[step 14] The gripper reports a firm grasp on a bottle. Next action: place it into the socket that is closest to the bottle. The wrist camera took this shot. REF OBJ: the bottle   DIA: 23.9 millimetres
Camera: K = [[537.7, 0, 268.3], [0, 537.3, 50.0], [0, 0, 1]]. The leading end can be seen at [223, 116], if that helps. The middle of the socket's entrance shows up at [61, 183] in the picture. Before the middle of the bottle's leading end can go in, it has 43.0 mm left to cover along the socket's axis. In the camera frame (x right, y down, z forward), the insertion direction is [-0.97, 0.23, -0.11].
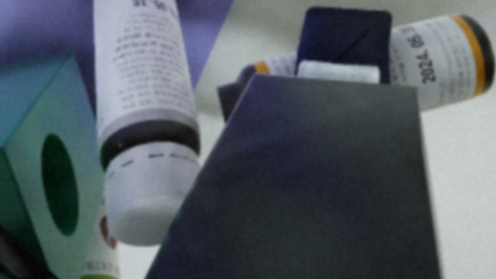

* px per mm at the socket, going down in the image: 4.0
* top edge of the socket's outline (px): [51, 132]
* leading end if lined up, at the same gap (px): [229, 141]
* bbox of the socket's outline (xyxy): [41, 133, 78, 236]
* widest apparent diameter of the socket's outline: 104 px
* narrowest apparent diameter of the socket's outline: 33 px
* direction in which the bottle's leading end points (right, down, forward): [-0.97, 0.23, -0.12]
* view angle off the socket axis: 73°
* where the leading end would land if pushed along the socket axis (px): [54, 158]
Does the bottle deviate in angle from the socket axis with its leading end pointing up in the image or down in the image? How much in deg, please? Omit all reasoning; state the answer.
0°
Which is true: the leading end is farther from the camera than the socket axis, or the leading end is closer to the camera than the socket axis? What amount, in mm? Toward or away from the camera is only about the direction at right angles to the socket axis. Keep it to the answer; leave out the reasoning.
1.9 mm closer
